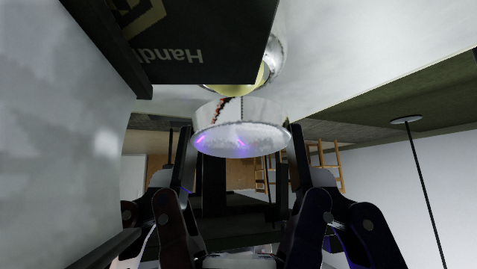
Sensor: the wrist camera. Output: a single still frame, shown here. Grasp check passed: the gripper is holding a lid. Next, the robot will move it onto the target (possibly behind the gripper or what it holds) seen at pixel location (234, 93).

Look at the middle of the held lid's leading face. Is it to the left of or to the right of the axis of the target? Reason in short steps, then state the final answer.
Leading end at (240, 124), target at (234, 93)
Gap along the axis ≈ 21.1 mm
Pushed straight on, it lands at (239, 95)
Its miss has a component of 4.7 px to the right
Scale that way ≈ 1.44 px/mm
Offset = 4.7 / 1.44 = 3.3 mm
Final answer: Right
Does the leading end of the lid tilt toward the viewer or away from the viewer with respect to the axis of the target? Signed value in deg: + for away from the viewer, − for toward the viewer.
10
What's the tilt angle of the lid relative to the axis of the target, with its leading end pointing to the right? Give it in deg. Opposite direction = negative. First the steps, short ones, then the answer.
Leading end at (240, 124)
10 mm back along its center line: (240, 137)
If it were straight, that would be at (240, 138)
The difference has a component of 0.0 px to the left
At about 1.52 px/mm, that's 0.0 / 1.52 = 0.0 mm
Its back end leans asin(0.0 / 10) = 0° that way
Final answer: 0
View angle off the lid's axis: 63°
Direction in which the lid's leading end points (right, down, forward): [-0.03, -0.92, 0.40]
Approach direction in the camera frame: [-0.03, -0.97, 0.24]
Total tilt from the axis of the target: 10°
